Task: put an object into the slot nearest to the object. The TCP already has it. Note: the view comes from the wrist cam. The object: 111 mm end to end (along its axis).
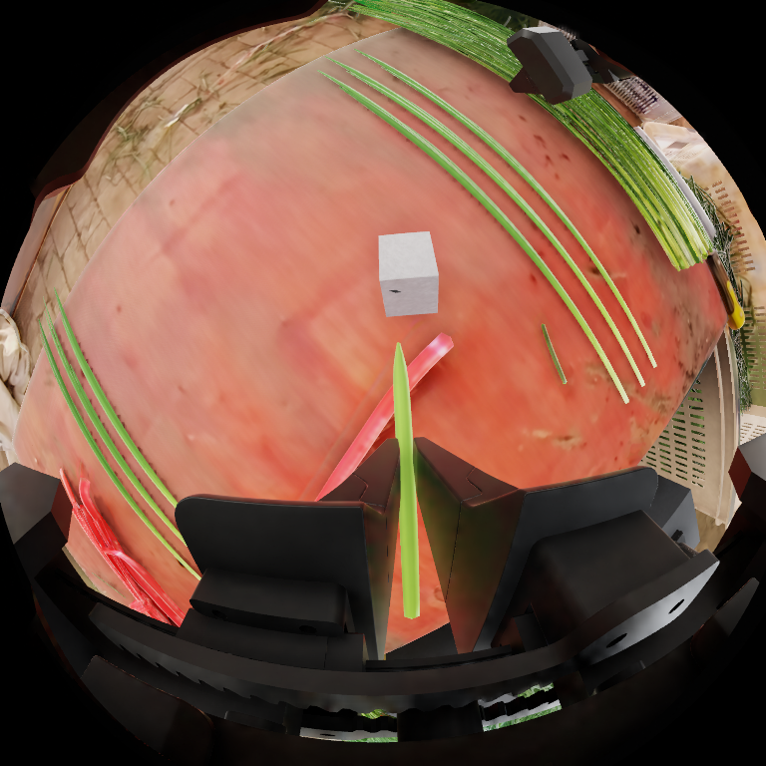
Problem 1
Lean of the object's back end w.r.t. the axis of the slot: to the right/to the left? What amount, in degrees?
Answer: Right, 1 degree
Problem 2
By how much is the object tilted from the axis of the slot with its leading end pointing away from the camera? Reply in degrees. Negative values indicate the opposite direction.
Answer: 0
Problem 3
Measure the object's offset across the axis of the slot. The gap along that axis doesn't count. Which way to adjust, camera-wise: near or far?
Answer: Far.
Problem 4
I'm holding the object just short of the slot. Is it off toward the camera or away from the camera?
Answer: It's off toward the camera.
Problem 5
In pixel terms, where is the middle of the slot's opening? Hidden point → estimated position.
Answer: [395, 291]
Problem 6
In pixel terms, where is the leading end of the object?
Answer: [398, 342]
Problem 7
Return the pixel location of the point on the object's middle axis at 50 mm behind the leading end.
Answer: [405, 454]
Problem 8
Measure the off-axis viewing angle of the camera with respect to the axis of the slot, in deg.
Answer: 46 degrees
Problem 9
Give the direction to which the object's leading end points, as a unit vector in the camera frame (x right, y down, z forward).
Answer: [-0.03, -0.89, 0.46]
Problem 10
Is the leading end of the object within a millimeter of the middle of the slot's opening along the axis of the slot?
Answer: No
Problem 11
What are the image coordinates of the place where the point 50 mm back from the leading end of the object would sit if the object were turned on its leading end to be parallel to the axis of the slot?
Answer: [403, 454]
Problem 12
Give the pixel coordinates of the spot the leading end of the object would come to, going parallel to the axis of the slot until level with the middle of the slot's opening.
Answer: [395, 288]
